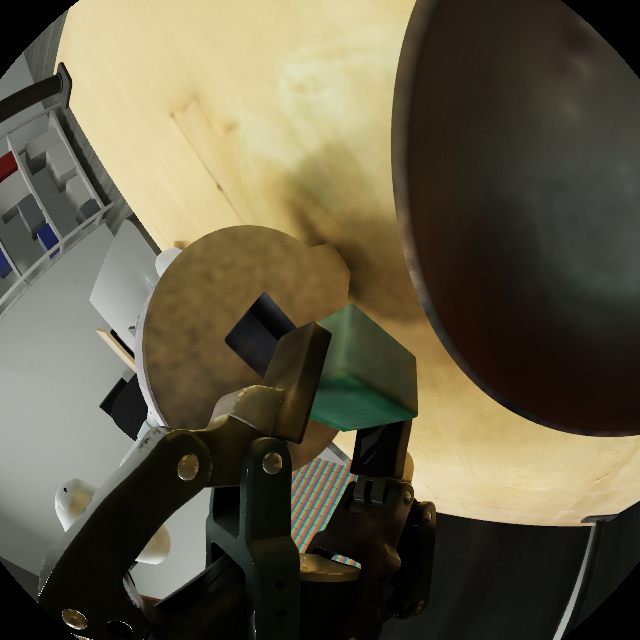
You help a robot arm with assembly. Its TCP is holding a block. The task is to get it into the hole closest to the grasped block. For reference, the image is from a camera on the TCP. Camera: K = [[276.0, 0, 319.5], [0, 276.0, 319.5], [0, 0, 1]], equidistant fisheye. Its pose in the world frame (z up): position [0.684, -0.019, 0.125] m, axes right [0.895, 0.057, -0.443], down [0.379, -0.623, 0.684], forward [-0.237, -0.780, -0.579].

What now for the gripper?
Swing the block's rear end 15° down in the image, pivoting on its leading end. Turn it 12° clockwise, as seen from its rear end. Move the block 17 mm up in the image and 7 mm closer to the camera. Then push it straight in.
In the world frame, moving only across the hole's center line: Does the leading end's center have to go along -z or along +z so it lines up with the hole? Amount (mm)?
9 mm -z
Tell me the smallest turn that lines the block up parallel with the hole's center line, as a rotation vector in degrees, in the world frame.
[8, -9, -9]
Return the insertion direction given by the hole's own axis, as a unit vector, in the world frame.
[-0.73, -0.68, 0.00]
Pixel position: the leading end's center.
(313, 389)
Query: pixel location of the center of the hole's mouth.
(278, 349)
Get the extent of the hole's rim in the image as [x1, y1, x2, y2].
[223, 290, 321, 405]
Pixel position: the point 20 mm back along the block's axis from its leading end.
(350, 377)
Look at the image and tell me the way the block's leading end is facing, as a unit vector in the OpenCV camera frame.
[-0.68, 0.39, 0.62]
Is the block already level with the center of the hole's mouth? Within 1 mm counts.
no
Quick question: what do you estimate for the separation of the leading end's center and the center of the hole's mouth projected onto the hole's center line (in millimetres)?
15
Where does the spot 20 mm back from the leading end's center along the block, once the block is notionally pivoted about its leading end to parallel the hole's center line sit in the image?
(351, 391)
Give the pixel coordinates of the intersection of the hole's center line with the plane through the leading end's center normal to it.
(300, 346)
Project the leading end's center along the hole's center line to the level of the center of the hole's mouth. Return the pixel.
(290, 388)
